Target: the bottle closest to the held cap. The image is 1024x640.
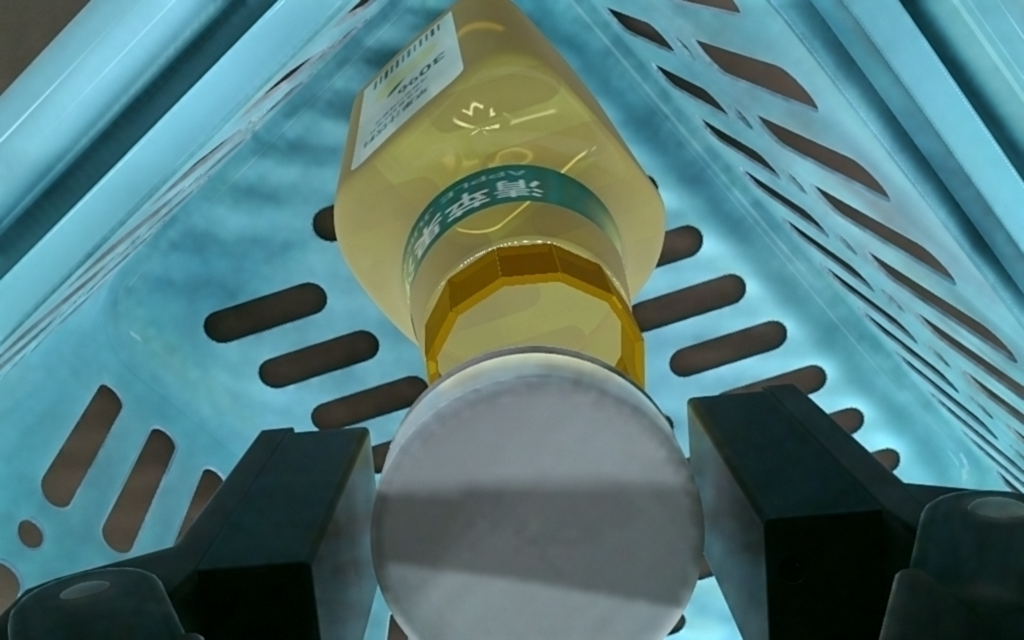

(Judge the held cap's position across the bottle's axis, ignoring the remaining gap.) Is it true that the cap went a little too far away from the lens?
Yes
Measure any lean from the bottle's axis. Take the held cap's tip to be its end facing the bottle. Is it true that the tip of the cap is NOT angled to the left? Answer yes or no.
yes
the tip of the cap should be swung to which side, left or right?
left
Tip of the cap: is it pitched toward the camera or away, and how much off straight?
Away, 15°
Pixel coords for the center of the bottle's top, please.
(537, 375)
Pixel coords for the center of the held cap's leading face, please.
(534, 494)
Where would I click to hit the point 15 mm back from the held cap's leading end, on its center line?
(537, 536)
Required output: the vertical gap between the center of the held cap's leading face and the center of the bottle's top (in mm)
24.3 mm
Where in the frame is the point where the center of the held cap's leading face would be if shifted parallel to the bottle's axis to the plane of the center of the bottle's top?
(517, 404)
